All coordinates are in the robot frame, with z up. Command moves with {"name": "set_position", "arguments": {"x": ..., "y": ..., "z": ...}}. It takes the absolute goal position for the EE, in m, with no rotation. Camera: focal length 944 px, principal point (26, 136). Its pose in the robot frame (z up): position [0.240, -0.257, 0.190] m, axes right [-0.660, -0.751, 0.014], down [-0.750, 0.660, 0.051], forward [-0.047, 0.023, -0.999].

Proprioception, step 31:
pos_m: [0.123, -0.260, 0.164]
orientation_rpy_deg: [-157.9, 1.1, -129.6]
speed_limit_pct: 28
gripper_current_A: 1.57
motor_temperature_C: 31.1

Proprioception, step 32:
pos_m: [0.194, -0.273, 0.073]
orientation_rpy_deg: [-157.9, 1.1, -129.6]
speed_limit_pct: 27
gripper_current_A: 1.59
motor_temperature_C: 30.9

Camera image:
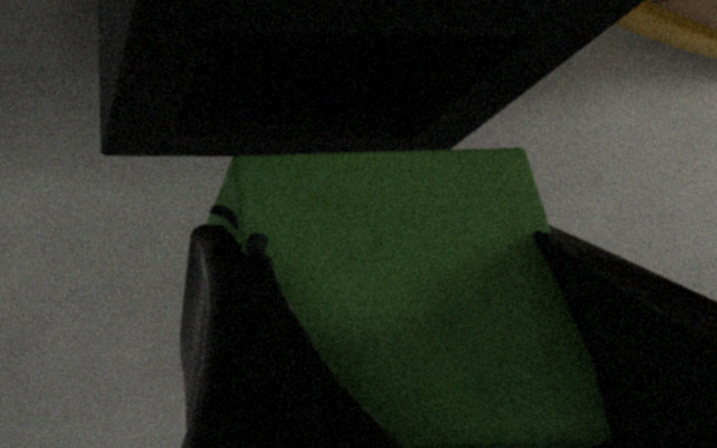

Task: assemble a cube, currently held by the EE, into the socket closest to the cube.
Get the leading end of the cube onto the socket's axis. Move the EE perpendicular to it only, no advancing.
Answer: {"name": "set_position", "arguments": {"x": 0.194, "y": -0.273, "z": 0.074}}

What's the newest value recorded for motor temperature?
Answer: 30.9 C

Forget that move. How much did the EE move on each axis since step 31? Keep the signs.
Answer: [0.071, -0.013, -0.091]

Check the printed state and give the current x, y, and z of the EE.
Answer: [0.194, -0.273, 0.073]

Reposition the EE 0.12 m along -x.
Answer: {"name": "set_position", "arguments": {"x": 0.074, "y": -0.273, "z": 0.073}}
